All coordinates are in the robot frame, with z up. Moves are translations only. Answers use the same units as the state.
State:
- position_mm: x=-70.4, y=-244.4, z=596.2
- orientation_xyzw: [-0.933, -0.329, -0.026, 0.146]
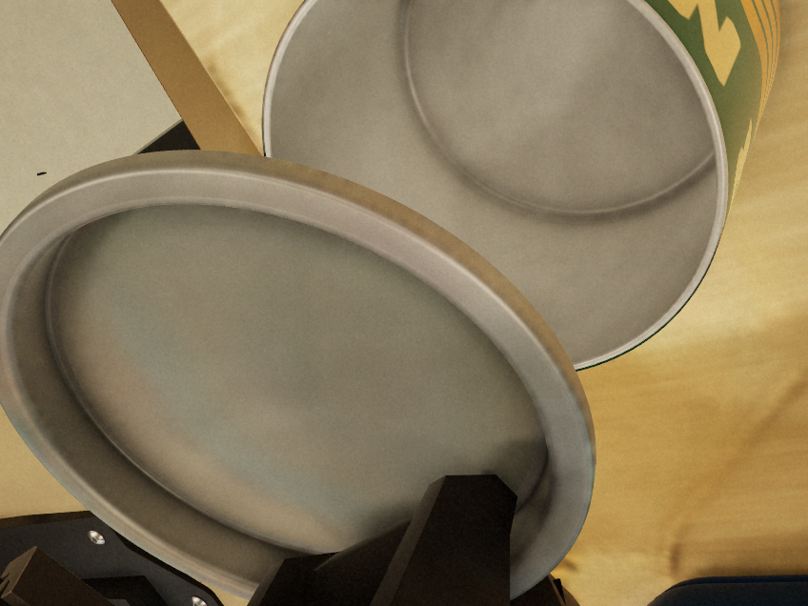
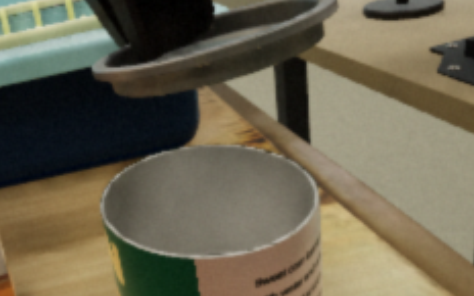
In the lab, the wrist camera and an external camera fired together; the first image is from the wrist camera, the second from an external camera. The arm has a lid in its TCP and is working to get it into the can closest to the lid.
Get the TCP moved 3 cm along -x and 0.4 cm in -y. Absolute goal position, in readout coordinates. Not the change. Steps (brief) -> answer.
Now at x=-70.4, y=-244.4, z=596.2
Move by x=-30.0, y=-4.0, z=0.0
x: -70.4 - 30.0 = -100.4
y: -244.4 - 4.0 = -248.4
z: 596.2 + 0.0 = 596.2
So: x=-100.4, y=-248.4, z=596.2
